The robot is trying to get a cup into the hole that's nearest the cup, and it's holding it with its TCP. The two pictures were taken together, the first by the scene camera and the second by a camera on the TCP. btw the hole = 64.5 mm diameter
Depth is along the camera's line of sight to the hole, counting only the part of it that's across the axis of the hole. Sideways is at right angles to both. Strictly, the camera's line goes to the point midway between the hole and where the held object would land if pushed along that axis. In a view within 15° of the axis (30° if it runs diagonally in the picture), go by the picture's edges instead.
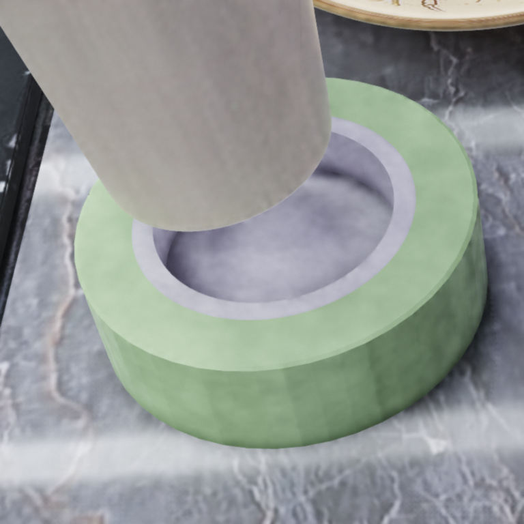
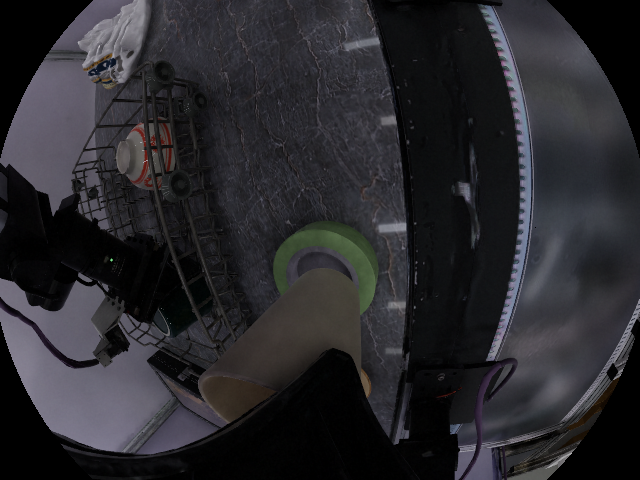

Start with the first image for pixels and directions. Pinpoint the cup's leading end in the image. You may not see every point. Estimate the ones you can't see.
[219, 151]
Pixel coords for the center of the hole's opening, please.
[272, 210]
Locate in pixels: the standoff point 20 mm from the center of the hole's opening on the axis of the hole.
[258, 155]
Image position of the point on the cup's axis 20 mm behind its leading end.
[197, 93]
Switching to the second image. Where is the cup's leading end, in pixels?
[326, 296]
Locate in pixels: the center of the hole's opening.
[320, 281]
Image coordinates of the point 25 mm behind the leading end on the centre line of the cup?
[320, 312]
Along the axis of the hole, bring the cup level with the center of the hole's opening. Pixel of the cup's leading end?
[331, 286]
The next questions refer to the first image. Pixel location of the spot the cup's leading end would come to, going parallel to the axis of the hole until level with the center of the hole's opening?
[233, 200]
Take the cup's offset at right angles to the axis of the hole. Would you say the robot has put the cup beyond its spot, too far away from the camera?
Yes
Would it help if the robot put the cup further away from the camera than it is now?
No
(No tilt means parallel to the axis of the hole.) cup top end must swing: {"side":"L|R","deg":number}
{"side":"R","deg":5}
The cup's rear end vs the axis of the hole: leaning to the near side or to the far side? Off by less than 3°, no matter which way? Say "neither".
neither
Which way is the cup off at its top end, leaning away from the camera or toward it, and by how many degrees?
Away from the camera, 2°
